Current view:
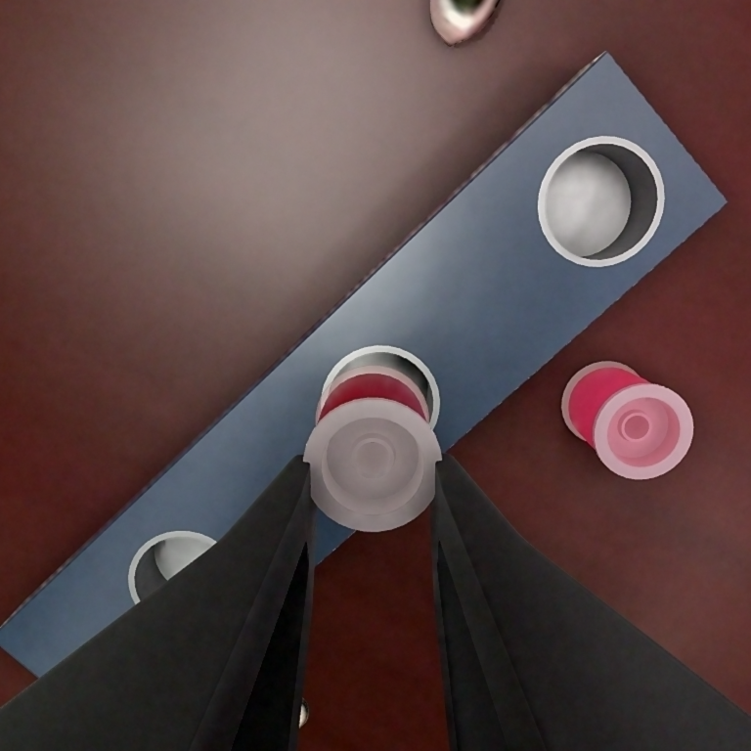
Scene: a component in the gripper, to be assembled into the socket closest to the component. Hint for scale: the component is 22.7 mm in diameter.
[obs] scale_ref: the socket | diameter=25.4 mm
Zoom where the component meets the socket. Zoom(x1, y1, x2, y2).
zoom(220, 320, 450, 550)
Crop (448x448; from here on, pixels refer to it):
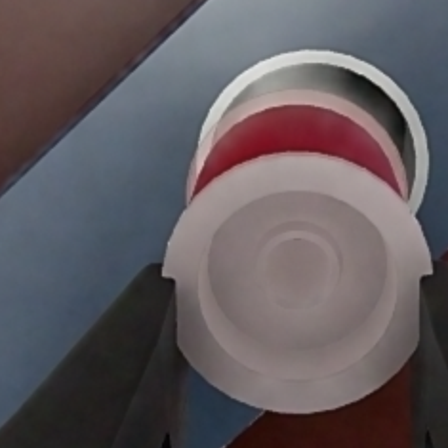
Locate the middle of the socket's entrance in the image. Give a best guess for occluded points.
(312, 164)
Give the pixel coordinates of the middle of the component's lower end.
(297, 194)
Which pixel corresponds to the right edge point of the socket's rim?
(416, 164)
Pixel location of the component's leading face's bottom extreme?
(297, 298)
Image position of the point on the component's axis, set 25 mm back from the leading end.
(297, 277)
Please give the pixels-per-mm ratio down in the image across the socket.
7.9
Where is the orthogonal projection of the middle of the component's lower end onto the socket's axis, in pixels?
(316, 226)
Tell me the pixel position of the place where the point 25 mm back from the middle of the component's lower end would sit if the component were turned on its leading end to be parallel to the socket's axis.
(297, 276)
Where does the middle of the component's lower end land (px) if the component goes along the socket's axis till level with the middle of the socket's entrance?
(296, 137)
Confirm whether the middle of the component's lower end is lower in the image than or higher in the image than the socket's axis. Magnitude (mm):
Higher, 3 mm
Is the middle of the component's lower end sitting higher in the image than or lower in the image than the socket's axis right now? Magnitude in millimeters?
Higher, 3 mm
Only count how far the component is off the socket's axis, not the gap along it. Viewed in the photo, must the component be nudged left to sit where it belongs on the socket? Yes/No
No
